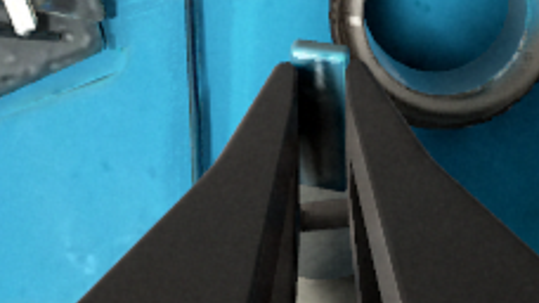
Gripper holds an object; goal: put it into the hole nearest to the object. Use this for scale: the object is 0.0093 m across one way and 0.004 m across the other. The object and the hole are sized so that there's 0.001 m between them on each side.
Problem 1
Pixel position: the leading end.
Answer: [323, 181]
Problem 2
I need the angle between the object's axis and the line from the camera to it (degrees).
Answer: 42°
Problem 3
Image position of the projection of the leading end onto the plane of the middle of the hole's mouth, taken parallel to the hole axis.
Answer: [327, 205]
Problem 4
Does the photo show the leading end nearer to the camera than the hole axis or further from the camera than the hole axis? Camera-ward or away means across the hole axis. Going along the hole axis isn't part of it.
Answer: further
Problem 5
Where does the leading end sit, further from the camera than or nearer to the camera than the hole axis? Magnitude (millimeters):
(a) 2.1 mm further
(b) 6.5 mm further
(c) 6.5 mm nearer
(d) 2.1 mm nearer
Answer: a
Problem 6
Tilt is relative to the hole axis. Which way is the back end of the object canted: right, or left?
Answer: It's canted right.
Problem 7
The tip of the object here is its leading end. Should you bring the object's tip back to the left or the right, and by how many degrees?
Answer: The right, 5°
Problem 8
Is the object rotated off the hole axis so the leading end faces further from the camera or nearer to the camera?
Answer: further
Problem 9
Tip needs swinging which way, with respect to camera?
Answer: Toward the camera.
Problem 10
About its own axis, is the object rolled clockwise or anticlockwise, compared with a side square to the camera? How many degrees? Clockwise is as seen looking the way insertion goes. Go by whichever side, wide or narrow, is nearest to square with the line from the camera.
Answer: clockwise, 16°
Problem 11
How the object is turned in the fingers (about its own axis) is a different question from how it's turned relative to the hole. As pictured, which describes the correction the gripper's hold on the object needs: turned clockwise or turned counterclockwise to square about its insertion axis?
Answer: It needs to be turned counterclockwise.
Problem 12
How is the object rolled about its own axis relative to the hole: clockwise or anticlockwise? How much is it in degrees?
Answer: clockwise, 17°
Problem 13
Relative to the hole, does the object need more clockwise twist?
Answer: No.
